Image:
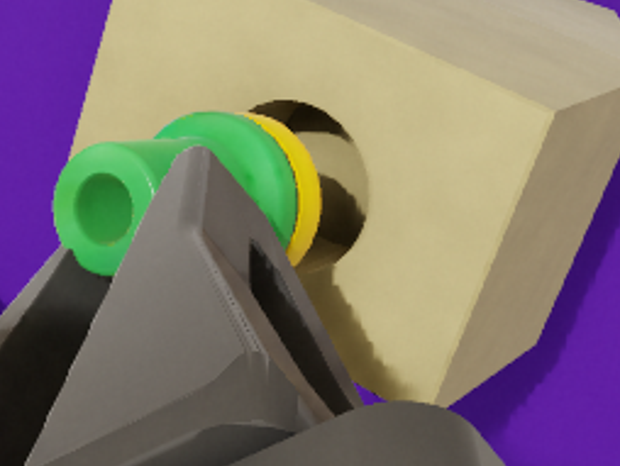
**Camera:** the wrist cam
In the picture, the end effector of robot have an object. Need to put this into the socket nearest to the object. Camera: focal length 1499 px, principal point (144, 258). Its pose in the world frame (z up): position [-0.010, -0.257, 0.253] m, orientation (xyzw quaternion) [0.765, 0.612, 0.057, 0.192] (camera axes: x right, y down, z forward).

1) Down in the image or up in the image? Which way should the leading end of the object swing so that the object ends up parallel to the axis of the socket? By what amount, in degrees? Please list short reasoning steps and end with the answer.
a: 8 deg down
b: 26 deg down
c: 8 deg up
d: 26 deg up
Leading end at (246, 199)
30 mm back along its center line: (109, 209)
If it were straight, that would be at (113, 245)
The difference has a component of 35.2 px up in the image
At about 8.75 px/mm, that's 35.2 / 8.75 = 4.0 mm
Its tail end leans asin(4.0 / 30) = 8° that way, so its leading end points down in the image
=> c
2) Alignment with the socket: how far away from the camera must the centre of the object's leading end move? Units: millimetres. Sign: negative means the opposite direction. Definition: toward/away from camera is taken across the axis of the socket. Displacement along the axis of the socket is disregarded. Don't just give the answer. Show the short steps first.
Leading end at (246, 199), socket at (289, 187)
Gap along the axis ≈ 15.8 mm
Pushed straight in, it lands at (304, 179)
Its miss has a component of 17.0 px toward the camera
Scale that way ≈ 6.23 px/mm
Offset = 17.0 / 6.23 = 2.7 mm
=> +2.7
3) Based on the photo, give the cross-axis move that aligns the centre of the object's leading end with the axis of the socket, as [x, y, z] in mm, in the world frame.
[1.0, -2.4, -0.8]
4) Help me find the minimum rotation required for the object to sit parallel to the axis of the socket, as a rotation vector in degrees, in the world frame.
[0, 7, 3]
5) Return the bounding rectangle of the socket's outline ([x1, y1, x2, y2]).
[213, 99, 369, 273]
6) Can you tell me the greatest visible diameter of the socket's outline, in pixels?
176
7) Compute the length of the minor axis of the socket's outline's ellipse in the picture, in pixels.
151
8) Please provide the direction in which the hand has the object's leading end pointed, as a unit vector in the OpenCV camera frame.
[0.58, -0.07, 0.81]
